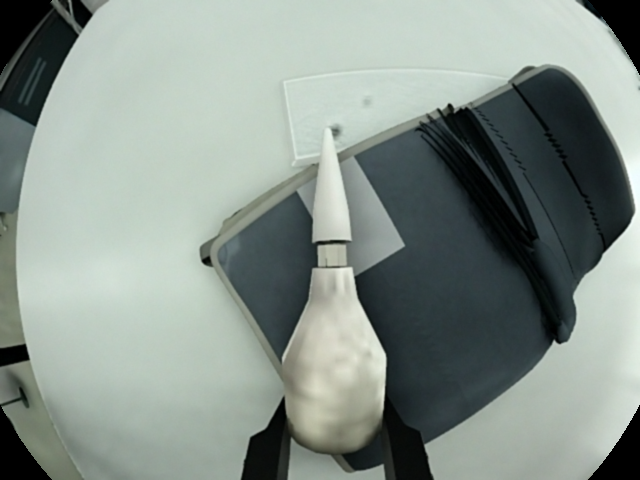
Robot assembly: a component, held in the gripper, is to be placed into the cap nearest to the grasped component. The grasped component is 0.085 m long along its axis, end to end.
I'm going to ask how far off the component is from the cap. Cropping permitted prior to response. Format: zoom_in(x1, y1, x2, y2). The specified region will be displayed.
zoom_in(240, 220, 390, 370)
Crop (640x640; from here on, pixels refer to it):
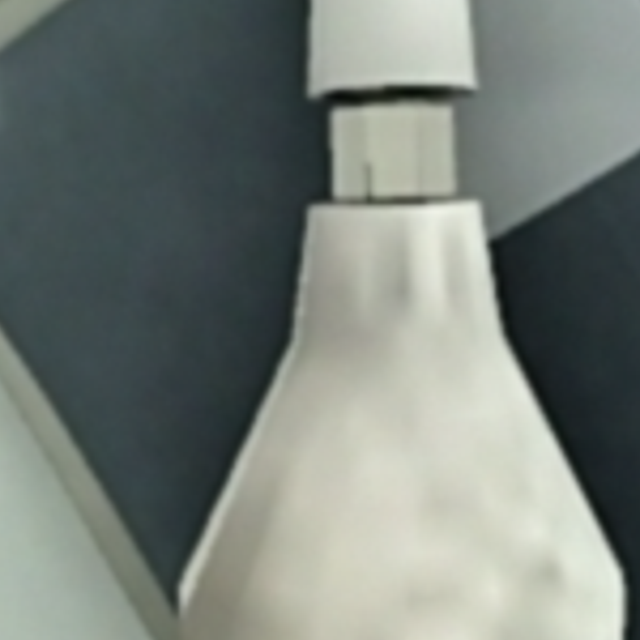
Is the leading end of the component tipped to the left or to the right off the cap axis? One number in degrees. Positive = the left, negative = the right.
0
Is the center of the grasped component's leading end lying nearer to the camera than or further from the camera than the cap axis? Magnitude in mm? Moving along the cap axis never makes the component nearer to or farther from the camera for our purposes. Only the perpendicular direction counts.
Hard to tell from this view: somewhere between 6.0 mm nearer and 11.0 mm further. I'd look again from closer, or from another side.
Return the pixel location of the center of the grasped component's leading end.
(391, 109)
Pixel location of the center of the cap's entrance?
(392, 94)
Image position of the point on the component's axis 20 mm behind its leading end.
(397, 321)
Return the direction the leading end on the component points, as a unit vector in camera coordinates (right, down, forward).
[-0.02, -1.00, 0.09]
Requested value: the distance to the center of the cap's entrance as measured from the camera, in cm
10.0 cm
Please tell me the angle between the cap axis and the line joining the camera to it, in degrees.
84
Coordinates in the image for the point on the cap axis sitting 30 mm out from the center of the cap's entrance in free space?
(402, 411)
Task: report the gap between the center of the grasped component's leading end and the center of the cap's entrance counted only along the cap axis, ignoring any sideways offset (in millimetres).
1.4
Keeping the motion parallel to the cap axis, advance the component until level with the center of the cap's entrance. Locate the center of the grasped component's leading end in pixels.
(391, 94)
